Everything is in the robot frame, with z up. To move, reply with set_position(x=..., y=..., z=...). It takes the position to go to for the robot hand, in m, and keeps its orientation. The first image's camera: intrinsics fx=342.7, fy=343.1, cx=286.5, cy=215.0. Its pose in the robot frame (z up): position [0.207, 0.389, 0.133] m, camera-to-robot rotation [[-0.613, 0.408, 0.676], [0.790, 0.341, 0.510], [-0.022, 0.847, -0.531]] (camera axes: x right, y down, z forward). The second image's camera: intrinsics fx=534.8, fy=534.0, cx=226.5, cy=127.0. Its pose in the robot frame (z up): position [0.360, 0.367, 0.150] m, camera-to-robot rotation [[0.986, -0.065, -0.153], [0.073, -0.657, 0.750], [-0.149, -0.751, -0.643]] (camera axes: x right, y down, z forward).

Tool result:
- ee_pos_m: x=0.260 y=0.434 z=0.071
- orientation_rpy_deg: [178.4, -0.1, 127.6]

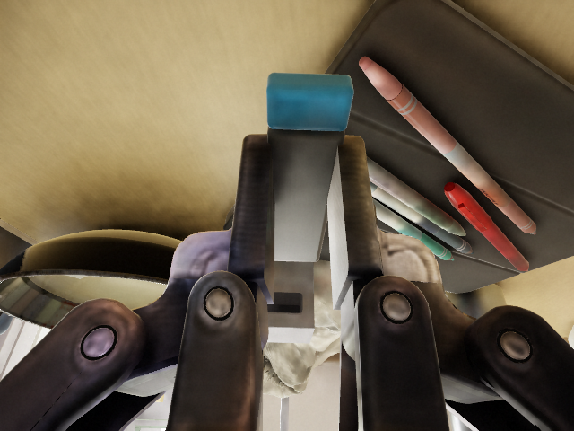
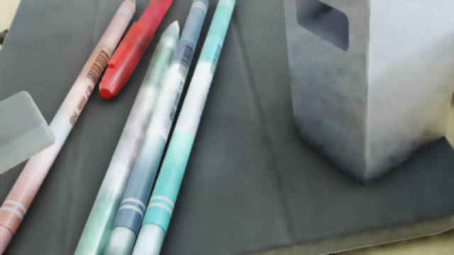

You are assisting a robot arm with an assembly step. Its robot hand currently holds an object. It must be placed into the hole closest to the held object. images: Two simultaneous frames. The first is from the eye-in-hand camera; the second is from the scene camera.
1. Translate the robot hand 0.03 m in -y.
set_position(x=0.260, y=0.404, z=0.071)

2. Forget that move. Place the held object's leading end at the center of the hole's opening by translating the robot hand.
set_position(x=0.328, y=0.480, z=0.063)
